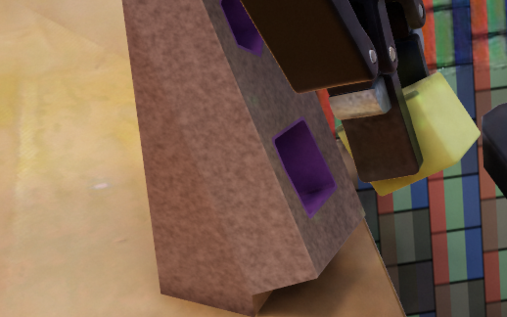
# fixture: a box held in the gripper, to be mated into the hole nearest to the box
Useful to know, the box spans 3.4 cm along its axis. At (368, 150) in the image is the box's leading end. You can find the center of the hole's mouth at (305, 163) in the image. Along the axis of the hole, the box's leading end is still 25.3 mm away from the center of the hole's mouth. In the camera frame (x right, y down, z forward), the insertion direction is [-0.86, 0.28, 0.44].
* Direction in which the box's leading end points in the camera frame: [-0.79, 0.39, 0.48]
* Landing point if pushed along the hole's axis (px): (307, 168)
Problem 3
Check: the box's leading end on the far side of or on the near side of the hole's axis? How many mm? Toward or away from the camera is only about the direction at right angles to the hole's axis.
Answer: 0 mm
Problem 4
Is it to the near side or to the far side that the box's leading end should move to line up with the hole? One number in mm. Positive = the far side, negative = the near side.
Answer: 0
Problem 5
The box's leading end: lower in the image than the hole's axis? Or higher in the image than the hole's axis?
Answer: Lower
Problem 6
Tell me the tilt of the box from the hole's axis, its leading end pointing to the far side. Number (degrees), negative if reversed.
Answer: +3
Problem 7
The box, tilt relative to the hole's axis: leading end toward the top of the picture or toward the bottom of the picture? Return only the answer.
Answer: Down
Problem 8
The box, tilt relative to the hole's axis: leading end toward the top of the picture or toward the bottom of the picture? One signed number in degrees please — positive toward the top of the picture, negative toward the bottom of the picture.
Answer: -7
